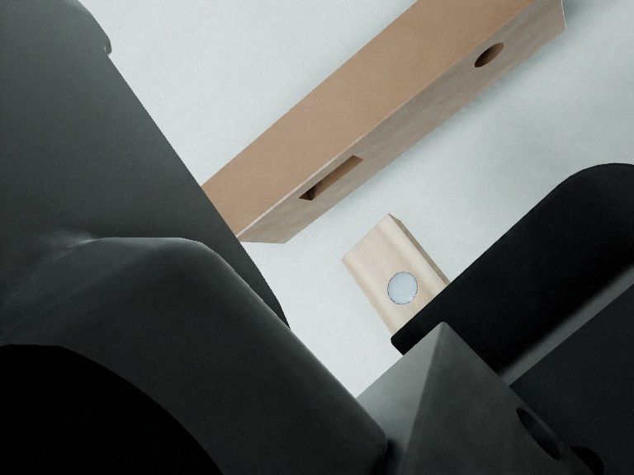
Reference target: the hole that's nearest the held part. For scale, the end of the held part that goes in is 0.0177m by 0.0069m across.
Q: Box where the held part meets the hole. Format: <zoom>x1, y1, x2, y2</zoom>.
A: <zoom>200, 110, 490, 400</zoom>
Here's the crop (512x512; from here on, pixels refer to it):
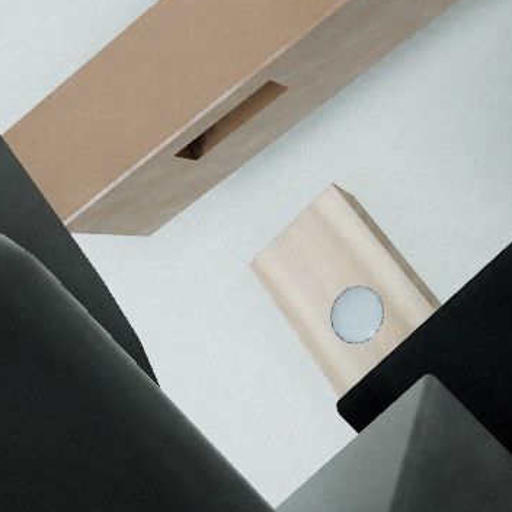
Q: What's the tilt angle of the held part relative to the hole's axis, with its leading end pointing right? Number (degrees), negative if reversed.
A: -4
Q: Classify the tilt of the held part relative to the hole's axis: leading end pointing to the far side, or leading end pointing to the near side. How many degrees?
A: Far side, 19°
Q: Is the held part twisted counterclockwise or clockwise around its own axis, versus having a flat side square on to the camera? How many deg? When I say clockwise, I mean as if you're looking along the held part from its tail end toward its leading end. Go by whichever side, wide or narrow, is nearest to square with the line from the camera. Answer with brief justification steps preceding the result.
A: Across its leading end, its midline runs from x=258, y=270 to x=342, y=188
Square to the camera, that would run from x=251, y=266 to x=348, y=193
So it's rolled about 14° counterclockwise
Answer: Counterclockwise, 14°
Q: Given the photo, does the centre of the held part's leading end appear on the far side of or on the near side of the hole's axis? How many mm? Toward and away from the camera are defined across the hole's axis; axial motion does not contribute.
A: Near side, 2.0 mm
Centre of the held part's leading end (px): x=299, y=230
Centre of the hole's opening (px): x=231, y=121
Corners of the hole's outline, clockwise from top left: x=173, y=156, x=269, y=79, x=289, y=87, x=196, y=160
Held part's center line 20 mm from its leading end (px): x=376, y=330
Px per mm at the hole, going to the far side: 2.1
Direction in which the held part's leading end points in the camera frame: [-0.47, -0.68, 0.56]
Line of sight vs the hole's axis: 71°
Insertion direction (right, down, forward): [-0.50, -0.82, 0.26]
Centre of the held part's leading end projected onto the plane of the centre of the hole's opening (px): x=229, y=118
